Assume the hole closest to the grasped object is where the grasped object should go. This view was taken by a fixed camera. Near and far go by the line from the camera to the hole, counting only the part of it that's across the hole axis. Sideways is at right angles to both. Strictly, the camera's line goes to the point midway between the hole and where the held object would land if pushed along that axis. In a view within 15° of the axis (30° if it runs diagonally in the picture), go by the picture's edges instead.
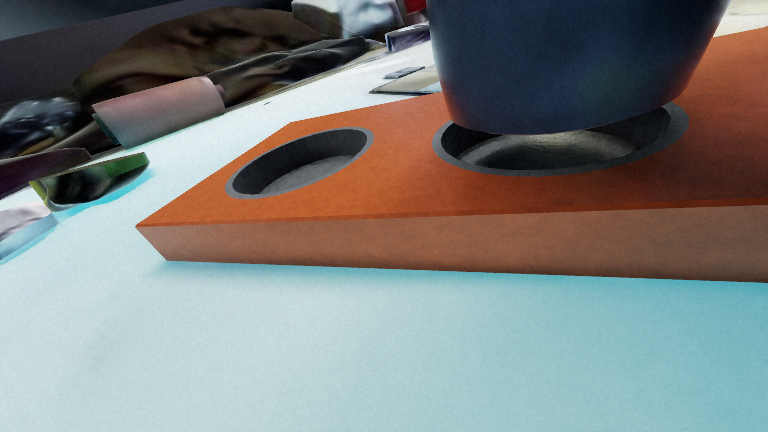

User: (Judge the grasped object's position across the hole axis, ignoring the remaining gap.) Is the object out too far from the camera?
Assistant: No
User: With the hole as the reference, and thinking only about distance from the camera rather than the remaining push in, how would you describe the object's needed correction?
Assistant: Further from the camera
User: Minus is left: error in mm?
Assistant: 1.5 mm
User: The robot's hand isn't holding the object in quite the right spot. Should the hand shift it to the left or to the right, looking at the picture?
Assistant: It should shift it to the left.
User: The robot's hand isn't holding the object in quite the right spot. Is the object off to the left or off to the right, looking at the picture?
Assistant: It's off to the right.
